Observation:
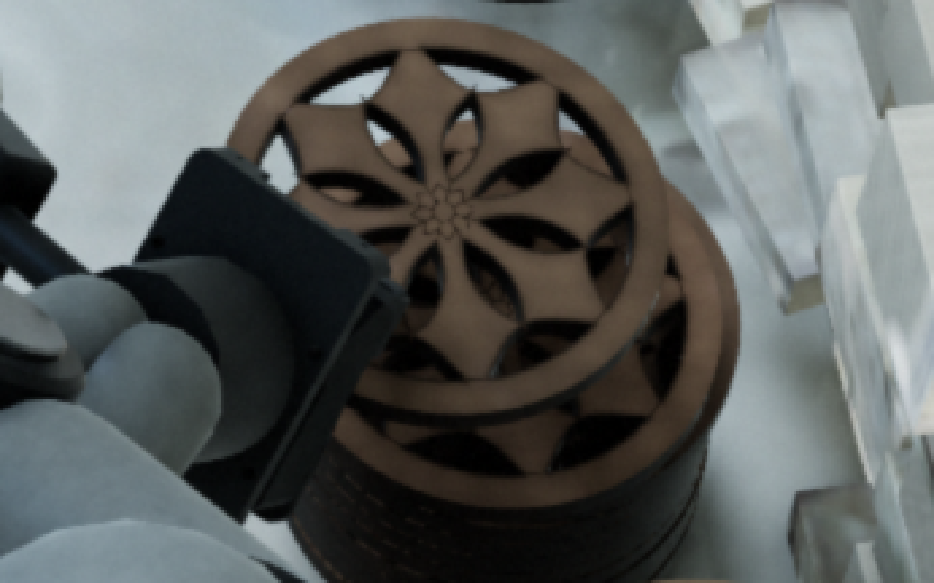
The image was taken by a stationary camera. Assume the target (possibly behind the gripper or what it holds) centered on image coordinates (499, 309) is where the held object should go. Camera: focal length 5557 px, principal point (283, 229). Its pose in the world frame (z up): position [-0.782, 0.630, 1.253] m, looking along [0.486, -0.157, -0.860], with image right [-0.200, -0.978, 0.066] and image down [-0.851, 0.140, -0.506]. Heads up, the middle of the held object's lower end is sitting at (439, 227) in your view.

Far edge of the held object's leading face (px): (476, 39)
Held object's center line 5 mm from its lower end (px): (441, 219)
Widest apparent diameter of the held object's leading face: 455 px
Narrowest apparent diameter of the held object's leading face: 389 px
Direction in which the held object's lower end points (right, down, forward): [-0.09, 0.50, 0.86]
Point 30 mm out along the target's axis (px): (509, 259)
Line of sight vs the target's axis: 30°
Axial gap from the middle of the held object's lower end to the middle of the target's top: 35.7 mm
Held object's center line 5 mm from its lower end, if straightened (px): (441, 219)
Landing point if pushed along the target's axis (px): (429, 287)
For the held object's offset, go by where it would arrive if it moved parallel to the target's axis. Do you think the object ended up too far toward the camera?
No
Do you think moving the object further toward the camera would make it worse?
No
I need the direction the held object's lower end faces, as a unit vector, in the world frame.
[0.02, 0.02, -1.00]
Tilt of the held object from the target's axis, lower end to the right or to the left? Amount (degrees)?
Left, 2°
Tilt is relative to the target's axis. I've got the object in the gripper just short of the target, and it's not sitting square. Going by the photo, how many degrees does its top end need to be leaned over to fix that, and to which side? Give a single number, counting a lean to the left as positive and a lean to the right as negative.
2°
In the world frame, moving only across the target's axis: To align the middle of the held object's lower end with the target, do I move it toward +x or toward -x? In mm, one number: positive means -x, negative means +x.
11.1
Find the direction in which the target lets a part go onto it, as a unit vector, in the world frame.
[0.00, 0.00, -1.00]
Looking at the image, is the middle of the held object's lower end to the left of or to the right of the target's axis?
Left
